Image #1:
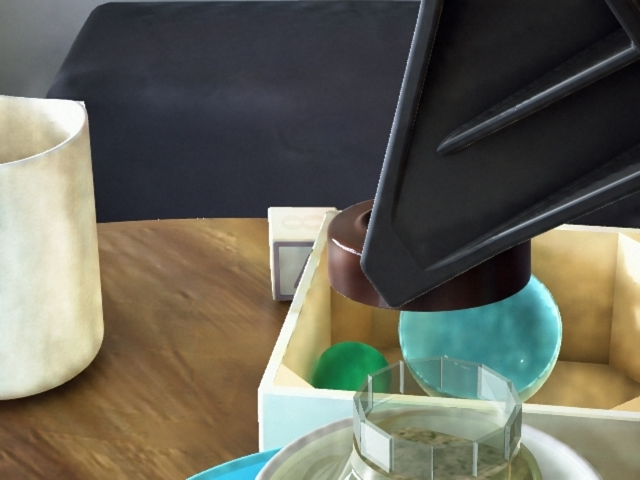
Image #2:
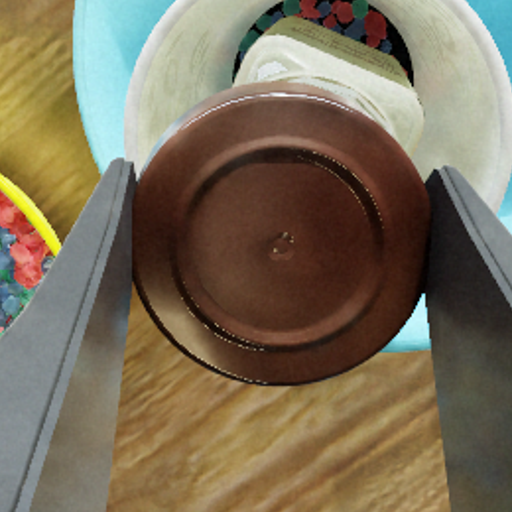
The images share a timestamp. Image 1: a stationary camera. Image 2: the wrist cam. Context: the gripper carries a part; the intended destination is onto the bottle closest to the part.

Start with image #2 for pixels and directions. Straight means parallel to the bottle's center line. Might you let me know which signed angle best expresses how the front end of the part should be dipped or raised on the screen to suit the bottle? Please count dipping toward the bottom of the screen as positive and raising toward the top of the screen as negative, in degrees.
-2°

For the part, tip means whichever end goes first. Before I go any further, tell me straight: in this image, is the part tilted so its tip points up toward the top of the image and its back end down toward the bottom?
No

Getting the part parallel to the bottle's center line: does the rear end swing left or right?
left

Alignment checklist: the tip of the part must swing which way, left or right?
right

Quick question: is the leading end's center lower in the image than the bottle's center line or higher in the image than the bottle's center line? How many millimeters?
2.2 mm higher

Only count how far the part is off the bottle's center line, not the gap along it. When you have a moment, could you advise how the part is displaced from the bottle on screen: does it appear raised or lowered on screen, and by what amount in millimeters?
Raised, 2.2 mm
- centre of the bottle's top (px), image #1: [437, 400]
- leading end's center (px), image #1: [429, 274]
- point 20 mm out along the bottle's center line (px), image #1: [438, 325]
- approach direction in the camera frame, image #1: [0.02, 0.88, 0.47]
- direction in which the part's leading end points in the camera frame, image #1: [0.03, 0.94, 0.34]
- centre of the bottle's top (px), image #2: [301, 183]
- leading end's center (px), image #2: [274, 224]
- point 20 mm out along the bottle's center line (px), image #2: [296, 212]
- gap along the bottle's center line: 34.5 mm
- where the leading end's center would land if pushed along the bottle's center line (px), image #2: [287, 171]
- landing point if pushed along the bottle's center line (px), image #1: [427, 406]
